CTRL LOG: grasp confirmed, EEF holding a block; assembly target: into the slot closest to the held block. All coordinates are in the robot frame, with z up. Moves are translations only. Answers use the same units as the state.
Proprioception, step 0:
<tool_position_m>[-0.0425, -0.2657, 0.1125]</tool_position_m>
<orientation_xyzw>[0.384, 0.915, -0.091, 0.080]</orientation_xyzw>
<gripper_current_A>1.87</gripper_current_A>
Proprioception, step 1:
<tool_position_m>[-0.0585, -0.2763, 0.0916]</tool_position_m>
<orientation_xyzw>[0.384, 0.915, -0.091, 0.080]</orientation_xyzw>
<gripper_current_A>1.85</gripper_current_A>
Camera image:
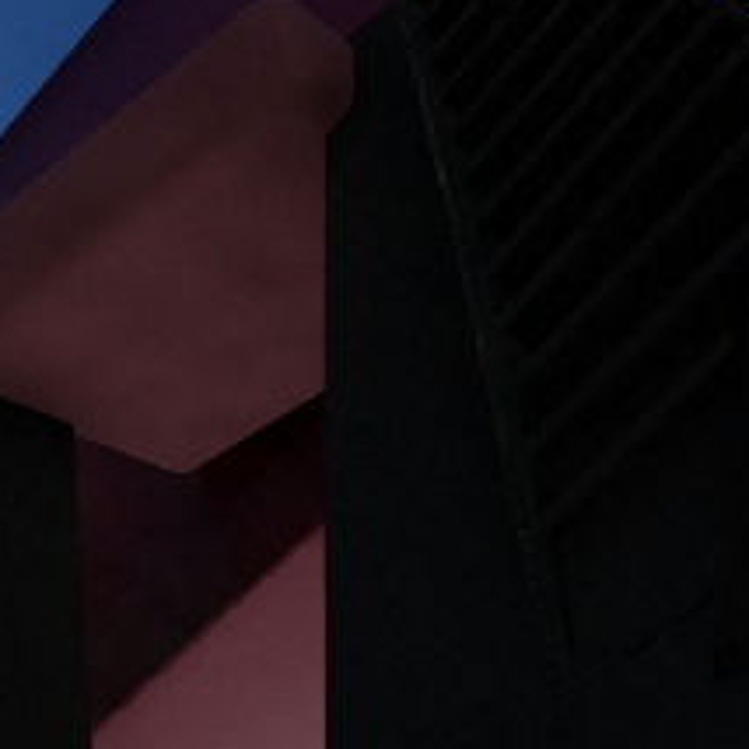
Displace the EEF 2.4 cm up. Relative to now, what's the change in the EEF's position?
[0.0000, 0.0000, 0.0240]
